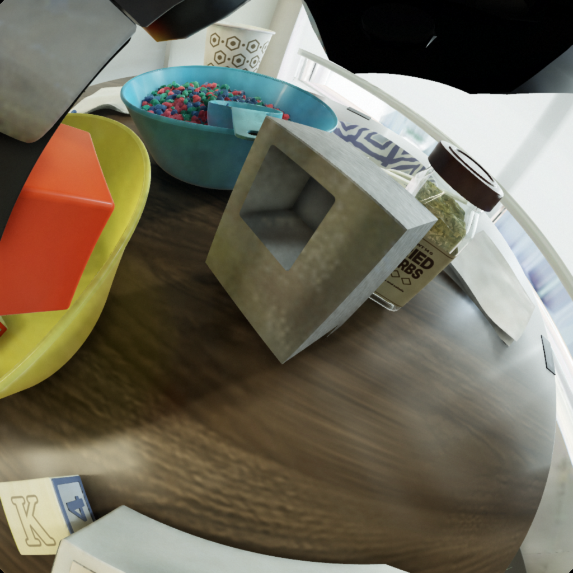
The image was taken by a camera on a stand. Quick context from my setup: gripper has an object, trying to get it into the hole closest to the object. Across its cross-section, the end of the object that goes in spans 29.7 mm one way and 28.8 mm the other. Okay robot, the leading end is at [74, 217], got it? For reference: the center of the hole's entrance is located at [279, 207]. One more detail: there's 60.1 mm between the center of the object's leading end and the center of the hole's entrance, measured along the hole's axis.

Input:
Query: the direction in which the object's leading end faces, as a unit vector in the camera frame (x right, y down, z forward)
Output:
[0.40, -0.03, 0.91]

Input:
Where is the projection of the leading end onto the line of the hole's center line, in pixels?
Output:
[80, 240]

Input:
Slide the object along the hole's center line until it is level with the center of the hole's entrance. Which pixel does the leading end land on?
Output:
[266, 193]

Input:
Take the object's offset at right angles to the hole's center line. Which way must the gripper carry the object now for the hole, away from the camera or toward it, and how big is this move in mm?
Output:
Toward the camera, 6 mm.

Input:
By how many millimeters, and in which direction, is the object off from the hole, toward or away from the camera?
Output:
6 mm away from the camera

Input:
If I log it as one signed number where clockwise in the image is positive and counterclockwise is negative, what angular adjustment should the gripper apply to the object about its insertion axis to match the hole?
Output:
-4°

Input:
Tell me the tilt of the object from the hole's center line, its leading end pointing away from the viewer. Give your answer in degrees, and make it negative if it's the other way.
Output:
17

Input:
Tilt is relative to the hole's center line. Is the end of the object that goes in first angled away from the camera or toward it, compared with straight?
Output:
away

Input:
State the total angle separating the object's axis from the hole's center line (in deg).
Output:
23

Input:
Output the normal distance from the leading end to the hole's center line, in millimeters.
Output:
8
